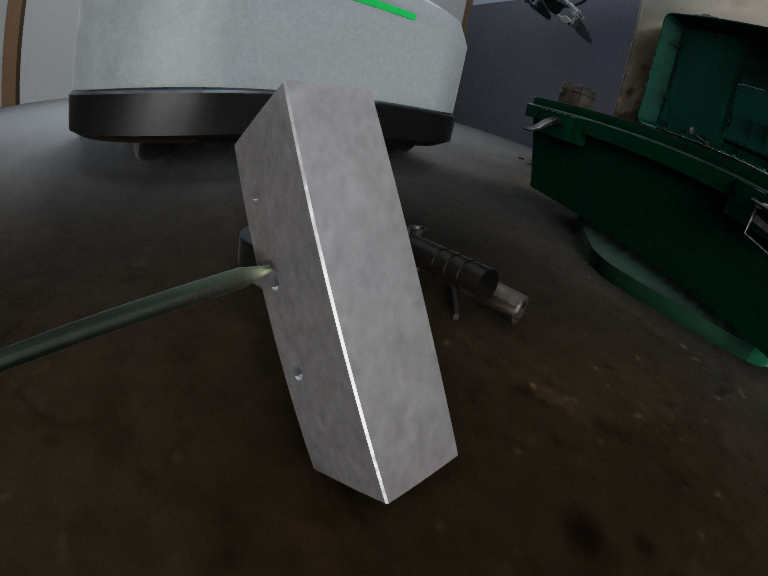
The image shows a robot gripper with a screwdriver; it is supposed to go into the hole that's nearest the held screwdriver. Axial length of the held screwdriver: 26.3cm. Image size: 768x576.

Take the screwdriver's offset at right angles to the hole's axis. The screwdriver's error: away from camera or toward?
Toward the camera.
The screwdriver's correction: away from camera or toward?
Away from the camera.
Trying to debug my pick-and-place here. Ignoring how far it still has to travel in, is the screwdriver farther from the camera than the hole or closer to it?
Closer
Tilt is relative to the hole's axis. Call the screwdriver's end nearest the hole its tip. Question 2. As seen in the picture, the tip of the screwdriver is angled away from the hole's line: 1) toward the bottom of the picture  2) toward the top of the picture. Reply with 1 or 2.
2
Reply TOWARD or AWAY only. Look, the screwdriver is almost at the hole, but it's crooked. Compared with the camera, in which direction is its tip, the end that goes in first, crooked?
TOWARD
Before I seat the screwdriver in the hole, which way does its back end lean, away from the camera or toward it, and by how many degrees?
Away from the camera, by 8.3 degrees.
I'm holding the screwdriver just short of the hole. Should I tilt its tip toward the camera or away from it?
Away from the camera.
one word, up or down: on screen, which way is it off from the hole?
up
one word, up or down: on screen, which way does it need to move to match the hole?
down
